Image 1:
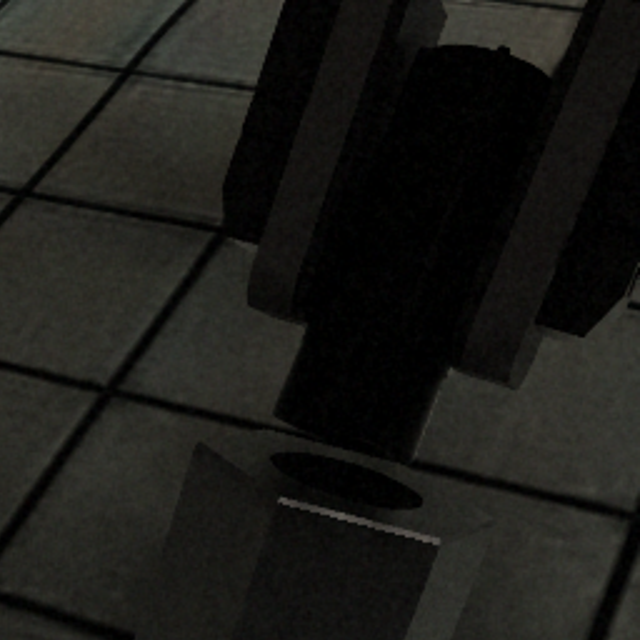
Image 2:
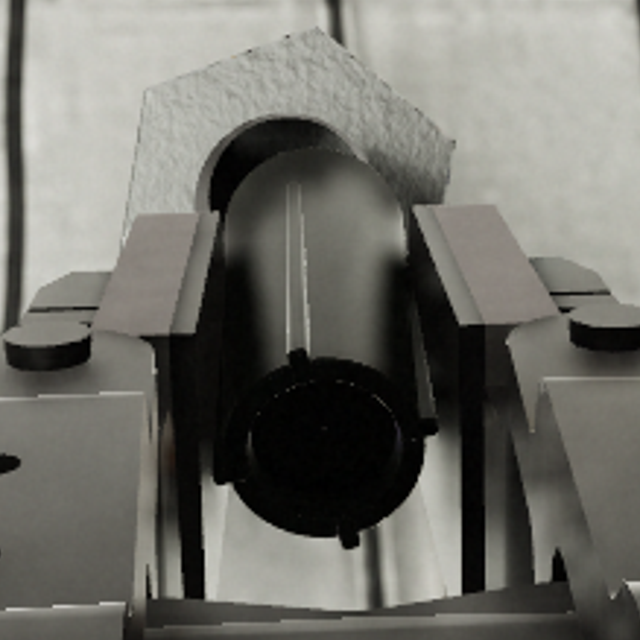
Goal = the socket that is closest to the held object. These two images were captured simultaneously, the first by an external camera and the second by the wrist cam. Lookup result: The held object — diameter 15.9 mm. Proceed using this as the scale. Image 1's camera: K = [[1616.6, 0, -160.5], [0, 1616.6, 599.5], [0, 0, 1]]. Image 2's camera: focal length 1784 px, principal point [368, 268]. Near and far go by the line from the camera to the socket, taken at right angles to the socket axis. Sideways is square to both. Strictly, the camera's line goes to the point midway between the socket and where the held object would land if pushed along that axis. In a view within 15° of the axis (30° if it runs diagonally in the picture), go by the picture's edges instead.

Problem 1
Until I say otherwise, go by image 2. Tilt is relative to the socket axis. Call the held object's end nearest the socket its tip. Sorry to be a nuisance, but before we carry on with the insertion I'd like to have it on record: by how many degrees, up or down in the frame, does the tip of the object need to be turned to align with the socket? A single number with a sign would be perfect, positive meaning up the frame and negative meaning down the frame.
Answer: -18.1°
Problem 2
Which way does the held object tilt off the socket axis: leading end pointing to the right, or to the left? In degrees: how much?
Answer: 0.6° left
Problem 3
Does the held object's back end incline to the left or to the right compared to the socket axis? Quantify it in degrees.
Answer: 0.6° right
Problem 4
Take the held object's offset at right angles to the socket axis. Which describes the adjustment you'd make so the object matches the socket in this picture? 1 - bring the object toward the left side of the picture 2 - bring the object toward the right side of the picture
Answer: 1
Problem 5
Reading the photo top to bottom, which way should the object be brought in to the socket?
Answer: Toward the top
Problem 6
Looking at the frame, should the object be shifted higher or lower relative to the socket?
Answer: Higher
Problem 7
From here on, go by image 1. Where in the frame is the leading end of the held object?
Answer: [340, 438]
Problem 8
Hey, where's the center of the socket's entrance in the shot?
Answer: [346, 479]
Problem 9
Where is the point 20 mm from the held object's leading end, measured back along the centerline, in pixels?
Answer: [412, 263]
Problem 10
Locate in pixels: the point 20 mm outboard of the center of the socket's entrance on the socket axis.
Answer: [410, 299]
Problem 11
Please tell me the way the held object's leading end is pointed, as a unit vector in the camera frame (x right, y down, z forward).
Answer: [-0.35, 0.93, 0.10]
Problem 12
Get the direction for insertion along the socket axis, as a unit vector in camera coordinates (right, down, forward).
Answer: [-0.21, 0.90, 0.38]
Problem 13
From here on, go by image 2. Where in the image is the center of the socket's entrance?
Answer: [286, 205]
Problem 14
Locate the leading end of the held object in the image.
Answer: [313, 231]
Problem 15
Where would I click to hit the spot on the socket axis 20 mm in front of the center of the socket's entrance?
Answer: [284, 213]
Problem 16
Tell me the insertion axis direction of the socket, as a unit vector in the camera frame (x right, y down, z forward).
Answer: [-0.04, -0.07, 1.00]
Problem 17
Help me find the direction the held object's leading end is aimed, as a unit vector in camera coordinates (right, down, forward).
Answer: [-0.05, -0.37, 0.93]
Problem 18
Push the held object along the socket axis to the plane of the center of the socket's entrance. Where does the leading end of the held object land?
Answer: [313, 229]
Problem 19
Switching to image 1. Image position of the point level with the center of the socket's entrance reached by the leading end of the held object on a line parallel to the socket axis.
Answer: [329, 468]
